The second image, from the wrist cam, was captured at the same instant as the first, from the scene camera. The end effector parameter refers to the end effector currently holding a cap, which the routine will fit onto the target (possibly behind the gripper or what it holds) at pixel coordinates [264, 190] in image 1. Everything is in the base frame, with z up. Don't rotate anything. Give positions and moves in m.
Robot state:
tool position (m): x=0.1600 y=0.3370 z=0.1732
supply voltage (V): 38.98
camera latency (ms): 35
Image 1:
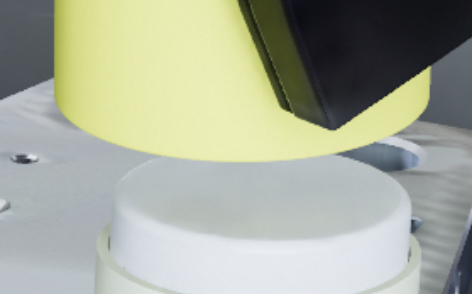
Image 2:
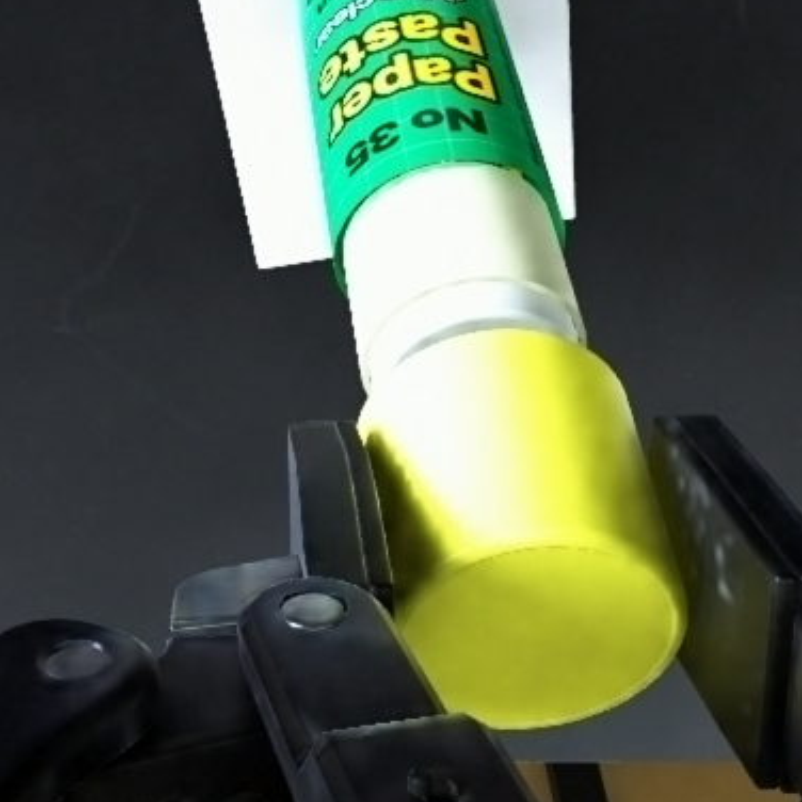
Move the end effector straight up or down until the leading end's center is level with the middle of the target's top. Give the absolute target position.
x=0.1600 y=0.3370 z=0.1640
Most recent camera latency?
35 ms
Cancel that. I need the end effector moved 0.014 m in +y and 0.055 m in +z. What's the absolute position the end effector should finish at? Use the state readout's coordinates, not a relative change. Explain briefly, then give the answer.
Now at x=0.1600 y=0.3370 z=0.1732
Move by x=0.0000 y=0.0140 z=0.0550
x: 0.1600 + 0.0000 = 0.1600
y: 0.3370 + 0.0140 = 0.3510
z: 0.1732 + 0.0550 = 0.2282
=> x=0.1600 y=0.3510 z=0.2282
